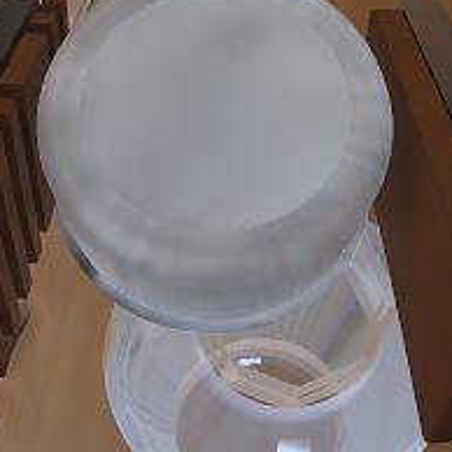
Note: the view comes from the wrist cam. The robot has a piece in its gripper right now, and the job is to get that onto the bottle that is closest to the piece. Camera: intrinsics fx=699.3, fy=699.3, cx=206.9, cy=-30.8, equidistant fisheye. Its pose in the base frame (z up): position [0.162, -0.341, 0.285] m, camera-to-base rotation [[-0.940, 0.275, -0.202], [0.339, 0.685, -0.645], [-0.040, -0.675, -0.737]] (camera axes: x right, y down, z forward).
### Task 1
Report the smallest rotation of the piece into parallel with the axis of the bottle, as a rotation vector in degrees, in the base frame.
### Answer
[5, 1, 0]
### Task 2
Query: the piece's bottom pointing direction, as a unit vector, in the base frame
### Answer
[0.02, -0.09, -1.00]
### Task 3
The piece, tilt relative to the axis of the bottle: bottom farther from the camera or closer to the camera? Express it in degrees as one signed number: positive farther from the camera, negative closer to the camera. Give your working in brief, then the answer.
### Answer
If it were straight, the piece would be seen about 25° from end-on
It's seen about 21° from end-on
Its rear end leans 25 - 21 = 4° closer to the camera, so its bottom points farther from the camera
=> 4
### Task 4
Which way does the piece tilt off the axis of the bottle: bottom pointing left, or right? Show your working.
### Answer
Bottom at (212, 179)
10 mm back along its center line: (214, 138)
If it were straight, that would be at (208, 129)
The difference has a component of 6.8 px right
At about 11.88 px/mm, that's 6.8 / 11.88 = 0.6 mm
Its rear end leans asin(0.6 / 10) = 3° that way, so its bottom points left
=> Left
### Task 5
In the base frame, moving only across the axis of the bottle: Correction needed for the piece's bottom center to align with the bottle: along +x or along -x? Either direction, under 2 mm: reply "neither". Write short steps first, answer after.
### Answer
Move right ≈ 9.9 mm, along [-0.90, 0.43, 0.00]
Move farther from the camera ≈ -5.4 mm, along [-0.43, -0.90, 0.00]
x: 9.9 × -0.9 + -5.4 × -0.43 = -6.6 mm
=> -x
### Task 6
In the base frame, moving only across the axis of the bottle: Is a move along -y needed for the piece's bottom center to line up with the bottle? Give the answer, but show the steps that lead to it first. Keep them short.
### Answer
Move right ≈ 9.9 mm, along [-0.90, 0.43, 0.00]
Move farther from the camera ≈ -5.4 mm, along [-0.43, -0.90, 0.00]
y: 9.9 × 0.43 + -5.4 × -0.9 = 9.1 mm
=> No
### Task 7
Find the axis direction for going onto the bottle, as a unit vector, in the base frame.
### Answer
[0.00, 0.00, -1.00]
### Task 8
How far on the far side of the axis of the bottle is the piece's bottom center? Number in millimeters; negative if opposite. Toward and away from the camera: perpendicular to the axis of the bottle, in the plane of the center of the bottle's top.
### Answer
5.4
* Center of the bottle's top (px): (296, 299)
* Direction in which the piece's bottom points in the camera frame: [-0.01, 0.61, 0.79]
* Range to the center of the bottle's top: 8.7 cm
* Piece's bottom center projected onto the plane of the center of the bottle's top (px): (218, 252)
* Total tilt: 5°
